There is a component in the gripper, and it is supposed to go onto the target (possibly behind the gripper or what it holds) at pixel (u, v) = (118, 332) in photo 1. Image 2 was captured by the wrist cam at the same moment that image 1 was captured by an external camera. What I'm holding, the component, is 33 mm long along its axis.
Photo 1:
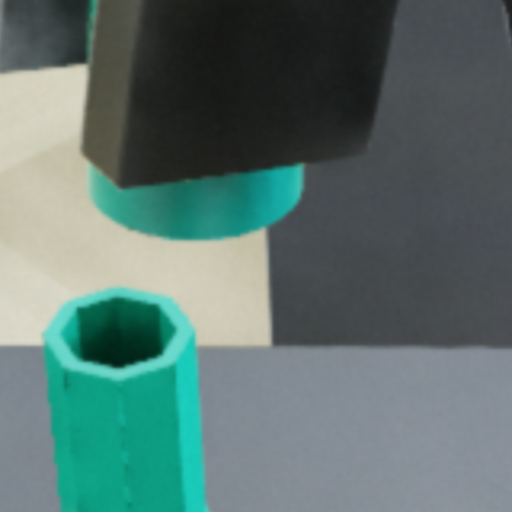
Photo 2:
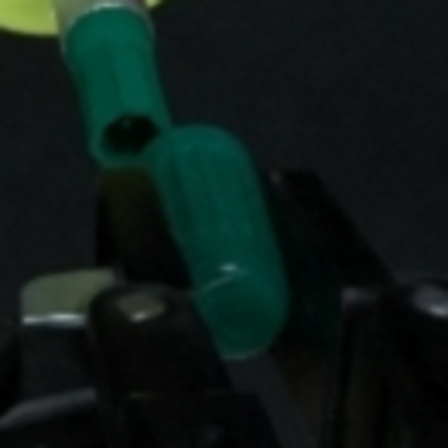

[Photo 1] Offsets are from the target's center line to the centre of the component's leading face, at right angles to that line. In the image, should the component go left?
Yes

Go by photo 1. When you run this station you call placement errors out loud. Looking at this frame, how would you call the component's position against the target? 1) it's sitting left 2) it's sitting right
2

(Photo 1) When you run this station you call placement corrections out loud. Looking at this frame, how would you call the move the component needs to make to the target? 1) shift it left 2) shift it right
1

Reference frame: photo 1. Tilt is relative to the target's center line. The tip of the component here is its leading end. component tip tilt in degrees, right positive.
-3

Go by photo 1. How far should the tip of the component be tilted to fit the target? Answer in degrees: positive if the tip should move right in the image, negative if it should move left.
+3°

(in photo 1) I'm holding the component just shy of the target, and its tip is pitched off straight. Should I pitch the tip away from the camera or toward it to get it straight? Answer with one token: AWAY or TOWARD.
AWAY

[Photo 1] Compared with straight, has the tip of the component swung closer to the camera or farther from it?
closer

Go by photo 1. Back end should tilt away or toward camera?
toward

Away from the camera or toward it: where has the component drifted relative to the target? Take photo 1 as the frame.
Toward it
